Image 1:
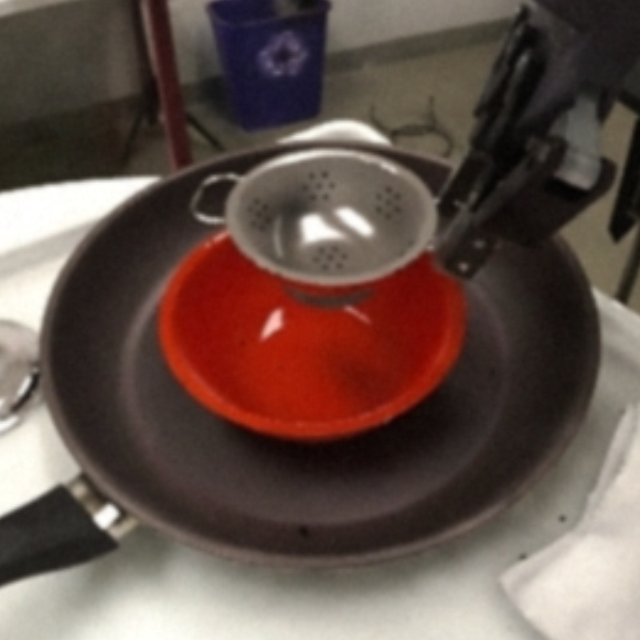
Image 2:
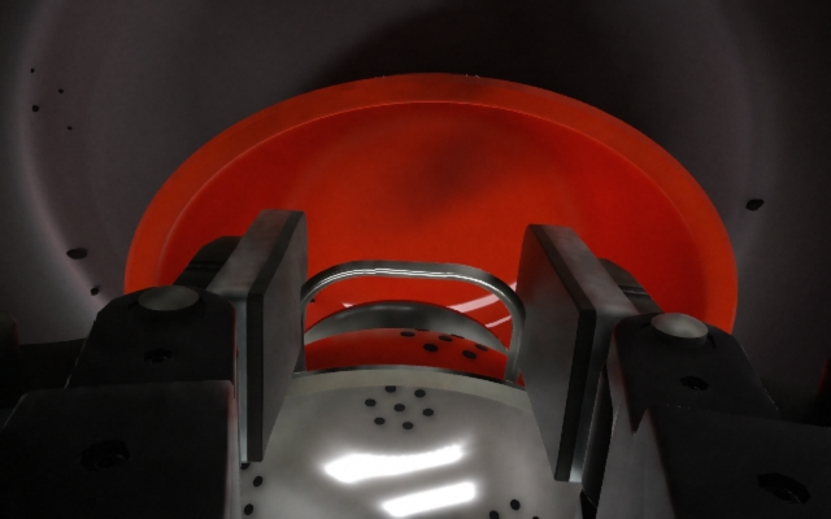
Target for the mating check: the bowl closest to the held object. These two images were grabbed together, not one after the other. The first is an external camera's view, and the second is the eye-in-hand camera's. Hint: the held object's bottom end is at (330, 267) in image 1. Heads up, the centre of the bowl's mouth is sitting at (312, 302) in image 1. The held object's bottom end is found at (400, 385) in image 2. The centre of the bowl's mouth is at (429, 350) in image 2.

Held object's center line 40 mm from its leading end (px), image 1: (331, 207)
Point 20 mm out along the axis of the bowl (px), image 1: (310, 275)
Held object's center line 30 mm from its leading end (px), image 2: (396, 494)
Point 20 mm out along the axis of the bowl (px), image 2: (429, 409)
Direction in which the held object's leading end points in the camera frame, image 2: [0.01, -0.63, 0.78]
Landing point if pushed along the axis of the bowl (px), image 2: (402, 326)
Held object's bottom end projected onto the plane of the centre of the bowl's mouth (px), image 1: (330, 293)
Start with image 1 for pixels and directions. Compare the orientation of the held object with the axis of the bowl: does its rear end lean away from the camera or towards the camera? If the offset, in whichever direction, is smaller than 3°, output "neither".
neither
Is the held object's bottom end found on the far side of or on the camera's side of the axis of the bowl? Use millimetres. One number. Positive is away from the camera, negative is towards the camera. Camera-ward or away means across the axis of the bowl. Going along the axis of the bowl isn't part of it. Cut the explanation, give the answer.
5.6
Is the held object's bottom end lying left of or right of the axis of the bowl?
Right
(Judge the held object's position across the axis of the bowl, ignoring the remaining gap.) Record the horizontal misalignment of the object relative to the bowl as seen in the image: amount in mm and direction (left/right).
10.1 mm right
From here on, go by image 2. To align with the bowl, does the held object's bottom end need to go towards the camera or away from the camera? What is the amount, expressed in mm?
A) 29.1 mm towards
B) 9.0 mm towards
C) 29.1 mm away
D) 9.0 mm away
D
